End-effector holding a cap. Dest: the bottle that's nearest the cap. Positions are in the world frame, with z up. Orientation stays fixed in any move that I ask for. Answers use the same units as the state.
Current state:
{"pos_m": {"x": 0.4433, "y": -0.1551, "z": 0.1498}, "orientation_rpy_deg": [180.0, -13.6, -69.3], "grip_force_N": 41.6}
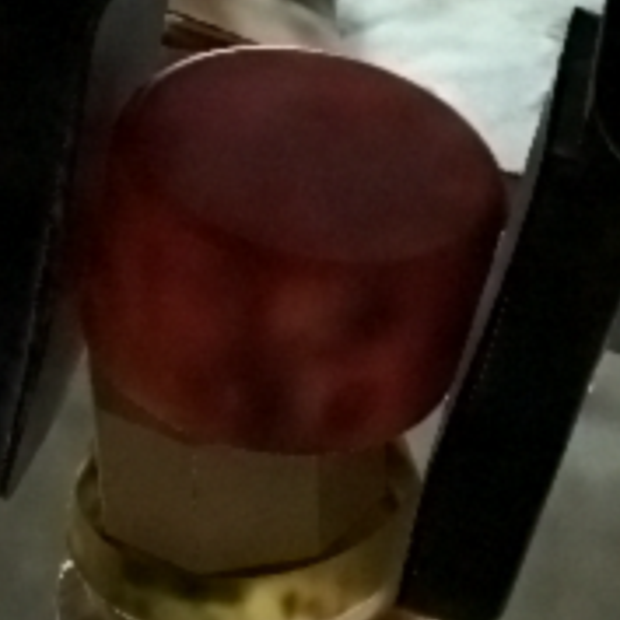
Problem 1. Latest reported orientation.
[180.0, -13.6, -69.3]

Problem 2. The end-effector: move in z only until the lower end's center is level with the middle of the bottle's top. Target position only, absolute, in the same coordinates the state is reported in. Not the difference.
{"x": 0.4433, "y": -0.1551, "z": 0.1460}

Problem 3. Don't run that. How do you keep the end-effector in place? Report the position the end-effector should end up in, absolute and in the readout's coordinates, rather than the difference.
{"x": 0.4433, "y": -0.1551, "z": 0.1498}
